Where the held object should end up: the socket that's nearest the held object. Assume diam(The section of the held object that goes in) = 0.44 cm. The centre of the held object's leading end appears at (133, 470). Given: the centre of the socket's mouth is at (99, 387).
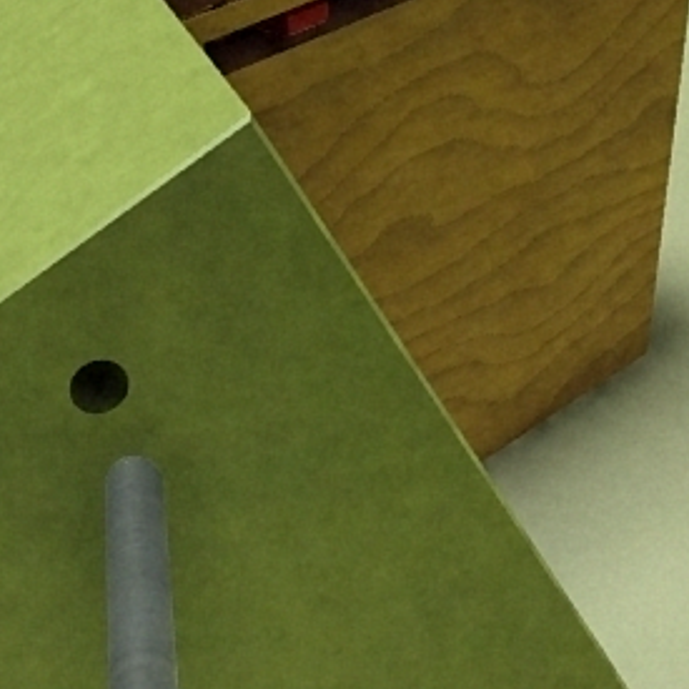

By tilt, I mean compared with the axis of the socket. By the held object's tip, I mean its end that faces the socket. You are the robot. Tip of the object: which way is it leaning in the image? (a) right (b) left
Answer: a
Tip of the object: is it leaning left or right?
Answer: Right.
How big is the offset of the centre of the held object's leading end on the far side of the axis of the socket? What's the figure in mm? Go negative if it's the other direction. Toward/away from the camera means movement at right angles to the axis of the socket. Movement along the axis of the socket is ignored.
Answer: 0.4
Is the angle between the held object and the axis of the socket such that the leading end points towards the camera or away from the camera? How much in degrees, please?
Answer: away, 6.8 deg
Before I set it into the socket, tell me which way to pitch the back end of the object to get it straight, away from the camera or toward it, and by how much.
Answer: Away from the camera by 6.8°
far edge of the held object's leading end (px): (142, 492)
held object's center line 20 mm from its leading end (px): (140, 616)
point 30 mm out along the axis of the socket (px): (190, 596)
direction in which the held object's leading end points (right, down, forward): [-0.05, -0.53, 0.85]
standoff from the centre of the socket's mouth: 12.6 mm
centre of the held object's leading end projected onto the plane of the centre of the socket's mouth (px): (99, 391)
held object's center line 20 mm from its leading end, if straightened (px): (200, 623)
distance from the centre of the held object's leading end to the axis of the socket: 0.4 mm
